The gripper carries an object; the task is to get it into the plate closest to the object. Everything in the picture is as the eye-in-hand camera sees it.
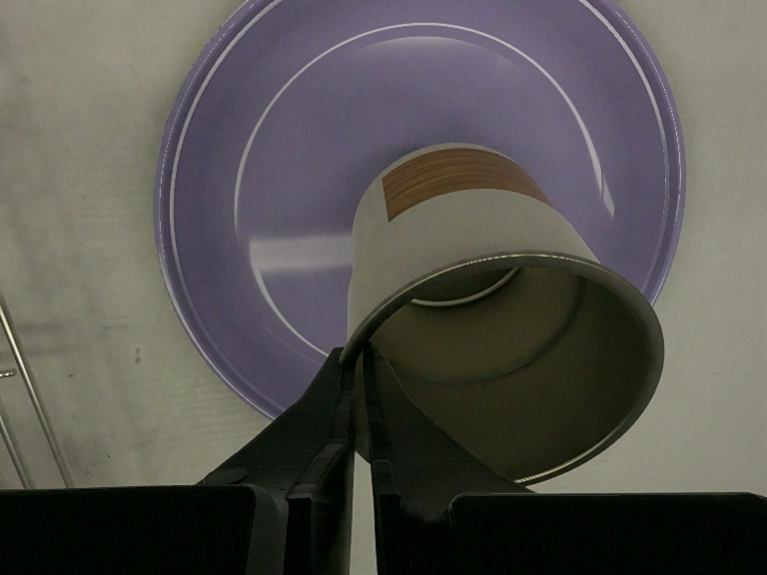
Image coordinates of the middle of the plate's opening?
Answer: (432, 236)
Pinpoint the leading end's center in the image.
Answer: (446, 231)
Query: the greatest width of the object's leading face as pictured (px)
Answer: 189 px
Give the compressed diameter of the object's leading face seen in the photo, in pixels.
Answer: 160 px
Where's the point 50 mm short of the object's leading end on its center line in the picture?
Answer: (475, 319)
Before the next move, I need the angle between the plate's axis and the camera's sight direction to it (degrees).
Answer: 20°
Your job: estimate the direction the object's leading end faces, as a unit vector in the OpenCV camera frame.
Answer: [-0.07, -0.57, 0.82]
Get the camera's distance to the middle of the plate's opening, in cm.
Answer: 21.0 cm
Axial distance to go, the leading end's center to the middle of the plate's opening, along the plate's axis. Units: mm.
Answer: 9.0 mm
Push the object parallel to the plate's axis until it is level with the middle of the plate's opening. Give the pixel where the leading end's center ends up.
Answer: (440, 224)
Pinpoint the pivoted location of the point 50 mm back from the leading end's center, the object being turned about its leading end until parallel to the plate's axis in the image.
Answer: (489, 278)
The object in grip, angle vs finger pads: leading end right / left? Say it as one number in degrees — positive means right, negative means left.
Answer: -1
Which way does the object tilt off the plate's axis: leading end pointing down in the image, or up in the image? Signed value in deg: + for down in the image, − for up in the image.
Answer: -15
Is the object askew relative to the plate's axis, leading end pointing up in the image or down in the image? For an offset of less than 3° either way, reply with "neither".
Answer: Up
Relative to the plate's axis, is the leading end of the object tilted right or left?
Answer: Right
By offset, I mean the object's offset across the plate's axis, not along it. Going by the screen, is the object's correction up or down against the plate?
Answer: The correction is down on the screen.
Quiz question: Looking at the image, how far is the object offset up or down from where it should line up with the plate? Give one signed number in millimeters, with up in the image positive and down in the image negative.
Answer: +4.1 mm
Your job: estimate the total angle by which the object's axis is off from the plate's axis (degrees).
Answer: 15°
